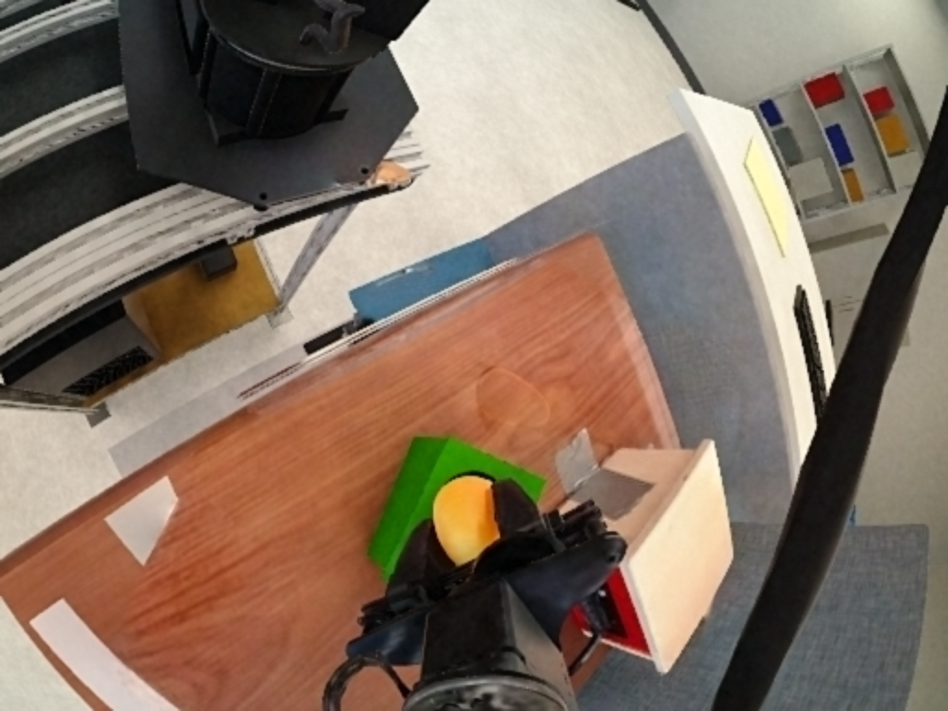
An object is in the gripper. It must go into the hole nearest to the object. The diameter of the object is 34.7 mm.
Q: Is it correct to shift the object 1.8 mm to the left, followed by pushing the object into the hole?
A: Not yet. That move goes the wrong way. Swing the object's tail end 19.1° toward the top of the picture, pivoting on its leading end. Shift the object 1.8 mm to the right. Then guide it straight in.
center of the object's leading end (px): (470, 509)
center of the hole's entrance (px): (473, 506)
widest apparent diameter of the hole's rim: 73 px
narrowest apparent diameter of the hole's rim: 70 px
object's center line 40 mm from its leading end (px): (470, 551)
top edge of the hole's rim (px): (473, 470)
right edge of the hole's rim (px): (509, 506)
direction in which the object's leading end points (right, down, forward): [0.00, -0.06, 1.00]
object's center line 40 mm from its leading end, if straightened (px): (473, 519)
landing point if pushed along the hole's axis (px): (469, 507)
